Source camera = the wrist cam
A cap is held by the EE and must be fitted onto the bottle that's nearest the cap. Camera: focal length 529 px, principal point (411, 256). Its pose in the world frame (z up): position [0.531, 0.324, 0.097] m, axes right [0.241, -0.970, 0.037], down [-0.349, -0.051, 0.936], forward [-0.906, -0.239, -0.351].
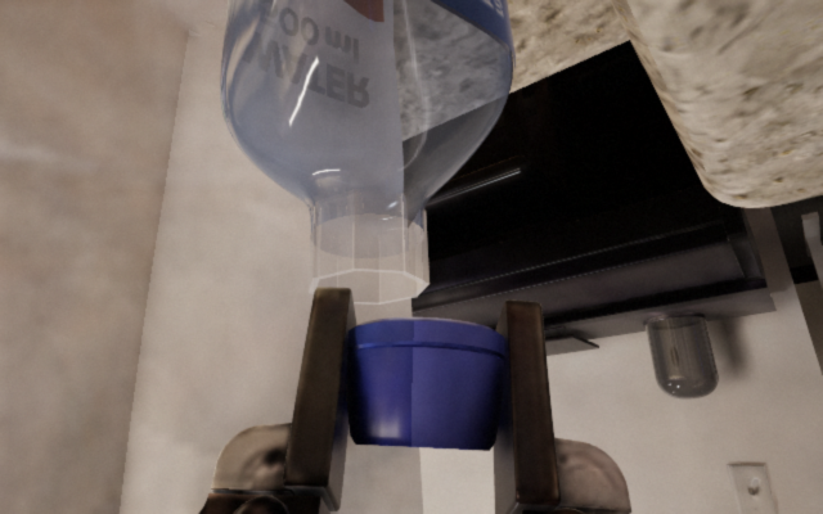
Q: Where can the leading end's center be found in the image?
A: (426, 334)

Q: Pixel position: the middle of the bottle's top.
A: (368, 288)

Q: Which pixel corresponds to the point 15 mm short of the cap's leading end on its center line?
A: (423, 411)

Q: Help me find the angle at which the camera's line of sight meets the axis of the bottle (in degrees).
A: 73

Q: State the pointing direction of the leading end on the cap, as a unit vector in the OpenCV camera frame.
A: [0.05, -0.94, 0.34]

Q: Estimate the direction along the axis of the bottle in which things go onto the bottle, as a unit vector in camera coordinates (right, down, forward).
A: [-0.04, -0.94, 0.35]

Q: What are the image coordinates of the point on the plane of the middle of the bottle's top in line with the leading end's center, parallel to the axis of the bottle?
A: (423, 282)

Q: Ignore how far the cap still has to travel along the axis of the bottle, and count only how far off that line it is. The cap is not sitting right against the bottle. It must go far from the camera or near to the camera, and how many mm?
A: Far from the camera, by 3 mm.

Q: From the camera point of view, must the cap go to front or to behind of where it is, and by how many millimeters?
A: To behind, 3 mm

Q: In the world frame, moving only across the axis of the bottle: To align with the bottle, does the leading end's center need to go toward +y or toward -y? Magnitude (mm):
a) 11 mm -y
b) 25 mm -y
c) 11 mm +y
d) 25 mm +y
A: c

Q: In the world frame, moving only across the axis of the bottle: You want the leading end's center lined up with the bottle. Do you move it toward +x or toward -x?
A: -x

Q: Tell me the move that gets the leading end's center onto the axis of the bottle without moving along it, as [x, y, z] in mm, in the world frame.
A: [-5.6, 10.7, 0.0]

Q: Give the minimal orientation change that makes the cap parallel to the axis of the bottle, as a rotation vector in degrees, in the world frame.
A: [4, 2, 0]

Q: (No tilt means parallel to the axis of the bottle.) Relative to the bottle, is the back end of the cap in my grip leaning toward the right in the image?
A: No

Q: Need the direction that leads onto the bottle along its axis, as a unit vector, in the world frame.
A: [0.00, 0.00, -1.00]
